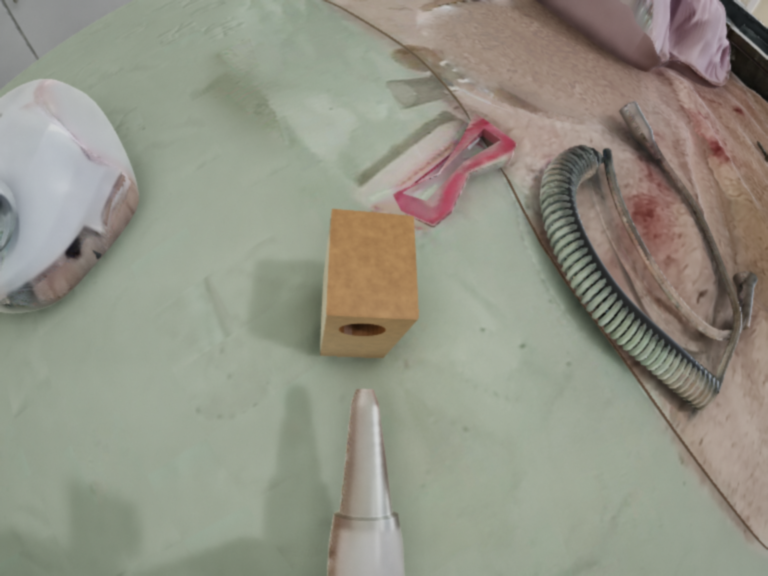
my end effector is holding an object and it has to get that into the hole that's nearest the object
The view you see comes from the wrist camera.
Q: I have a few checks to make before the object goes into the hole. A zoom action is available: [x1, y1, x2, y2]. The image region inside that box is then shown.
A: [200, 296, 480, 576]
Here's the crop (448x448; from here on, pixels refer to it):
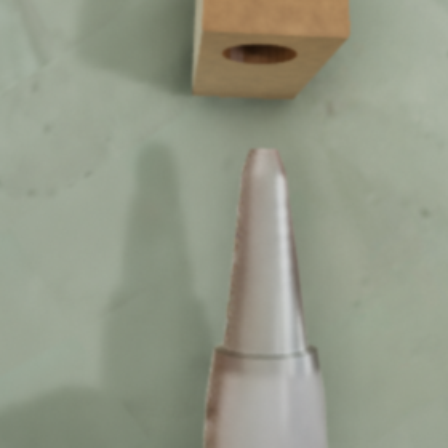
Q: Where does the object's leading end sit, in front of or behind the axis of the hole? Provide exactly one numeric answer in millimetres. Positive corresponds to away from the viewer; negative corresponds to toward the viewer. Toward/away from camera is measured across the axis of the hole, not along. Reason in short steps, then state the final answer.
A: Leading end at (263, 149), hole at (259, 54)
Gap along the axis ≈ 16.6 mm
Pushed straight in, it lands at (263, 58)
Its miss has a component of 4.2 px away from the viewer
Scale that way ≈ 1.53 px/mm
Offset = 4.2 / 1.53 = 2.7 mm
=> +2.7
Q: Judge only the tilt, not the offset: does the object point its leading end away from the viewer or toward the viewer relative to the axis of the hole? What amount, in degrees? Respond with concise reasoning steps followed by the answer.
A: If it were straight, the object would be seen about 83° from end-on
It's seen about 83° from end-on
Its back end leans 83 - 83 = 0°
=> 0°
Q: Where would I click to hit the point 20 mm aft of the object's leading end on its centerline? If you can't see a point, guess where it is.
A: (263, 263)
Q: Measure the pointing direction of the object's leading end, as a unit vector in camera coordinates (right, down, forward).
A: [-0.01, -0.93, 0.37]
